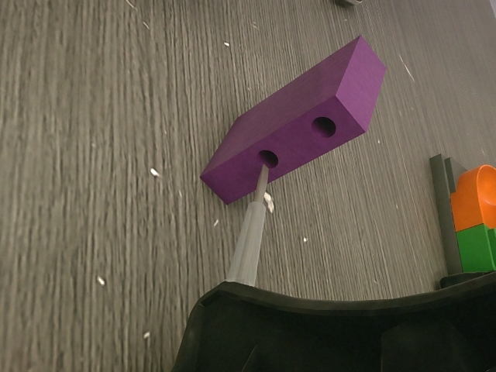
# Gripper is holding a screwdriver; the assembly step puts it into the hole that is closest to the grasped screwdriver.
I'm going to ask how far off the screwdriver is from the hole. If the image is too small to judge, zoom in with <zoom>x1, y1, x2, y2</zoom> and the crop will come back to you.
<zoom>210, 130, 310, 230</zoom>
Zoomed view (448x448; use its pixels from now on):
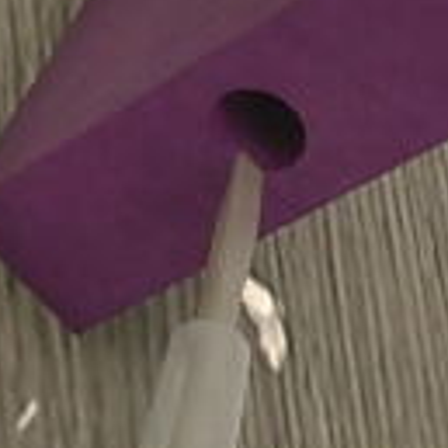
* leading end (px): (250,164)
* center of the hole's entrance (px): (257,130)
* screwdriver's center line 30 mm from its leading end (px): (197,408)
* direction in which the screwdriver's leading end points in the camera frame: [0.16, -0.63, 0.76]
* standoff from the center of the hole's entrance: 2.1 mm
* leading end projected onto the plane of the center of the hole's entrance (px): (258,148)
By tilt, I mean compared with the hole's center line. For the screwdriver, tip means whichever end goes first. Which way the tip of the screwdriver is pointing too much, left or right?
It points too much to the left.
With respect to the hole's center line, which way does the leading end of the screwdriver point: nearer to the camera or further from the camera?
further
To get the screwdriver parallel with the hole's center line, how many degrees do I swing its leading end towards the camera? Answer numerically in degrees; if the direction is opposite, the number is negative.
5
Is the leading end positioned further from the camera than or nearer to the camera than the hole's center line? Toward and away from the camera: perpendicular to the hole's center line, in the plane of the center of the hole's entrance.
further
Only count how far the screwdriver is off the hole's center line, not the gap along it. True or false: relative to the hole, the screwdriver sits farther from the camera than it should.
True
